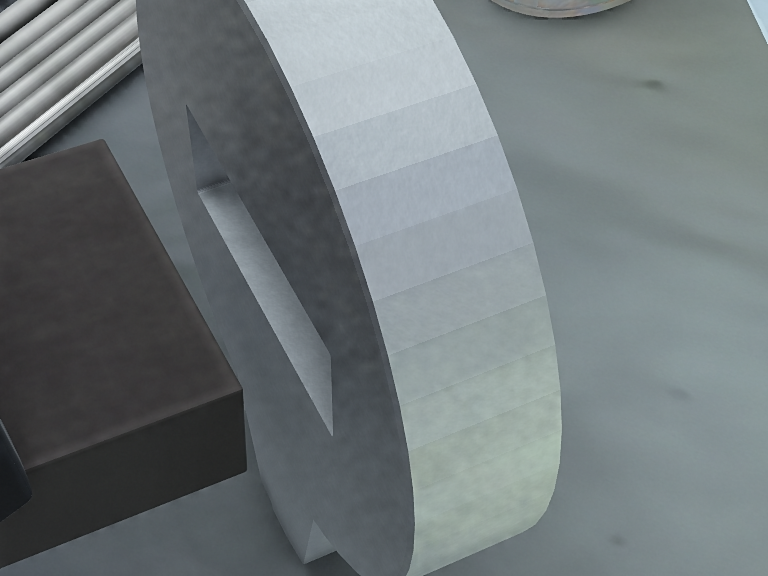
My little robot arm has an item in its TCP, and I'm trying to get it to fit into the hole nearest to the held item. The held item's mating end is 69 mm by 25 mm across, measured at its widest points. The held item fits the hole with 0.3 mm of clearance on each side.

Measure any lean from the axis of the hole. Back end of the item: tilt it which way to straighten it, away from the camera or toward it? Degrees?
Away from the camera, 3°
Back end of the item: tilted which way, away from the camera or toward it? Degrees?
Toward the camera, 3°
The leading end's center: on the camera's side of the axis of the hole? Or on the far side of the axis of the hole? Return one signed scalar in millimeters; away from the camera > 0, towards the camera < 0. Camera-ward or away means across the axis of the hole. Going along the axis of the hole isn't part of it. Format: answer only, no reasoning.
0.4
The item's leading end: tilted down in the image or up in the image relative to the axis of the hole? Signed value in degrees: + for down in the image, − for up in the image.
0
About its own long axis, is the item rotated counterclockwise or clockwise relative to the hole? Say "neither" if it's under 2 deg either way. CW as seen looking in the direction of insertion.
neither
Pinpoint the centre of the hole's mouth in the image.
(256, 264)
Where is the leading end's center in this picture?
(173, 297)
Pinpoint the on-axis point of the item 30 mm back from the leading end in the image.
(19, 350)
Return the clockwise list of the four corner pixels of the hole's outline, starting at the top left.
(185, 102), (330, 355), (333, 438), (197, 191)
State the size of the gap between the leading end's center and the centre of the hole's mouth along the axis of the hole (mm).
17.1 mm
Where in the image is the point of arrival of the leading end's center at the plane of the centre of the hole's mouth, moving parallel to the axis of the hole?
(257, 268)
